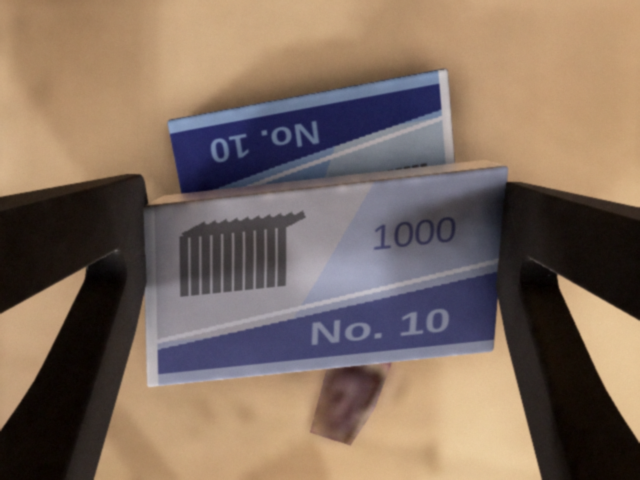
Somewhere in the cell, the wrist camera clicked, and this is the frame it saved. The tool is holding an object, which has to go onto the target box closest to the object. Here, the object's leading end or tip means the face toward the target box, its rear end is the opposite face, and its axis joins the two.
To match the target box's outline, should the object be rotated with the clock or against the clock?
against
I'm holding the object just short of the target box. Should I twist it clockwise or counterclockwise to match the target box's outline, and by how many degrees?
Counterclockwise, 4 degrees.
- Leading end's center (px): (319, 262)
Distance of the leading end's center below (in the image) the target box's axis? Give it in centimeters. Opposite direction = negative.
1.43
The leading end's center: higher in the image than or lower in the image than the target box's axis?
Lower
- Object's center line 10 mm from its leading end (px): (320, 276)
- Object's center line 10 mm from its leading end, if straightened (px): (319, 277)
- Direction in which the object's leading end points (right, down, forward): [-0.01, -0.21, 0.98]
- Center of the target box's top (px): (318, 185)
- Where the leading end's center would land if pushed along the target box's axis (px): (320, 256)
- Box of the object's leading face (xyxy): [162, 159, 484, 357]
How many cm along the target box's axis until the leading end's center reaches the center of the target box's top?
Hard to tell when looking along the axis: probably 0.10 to 1.30 cm. A side view would settle it.
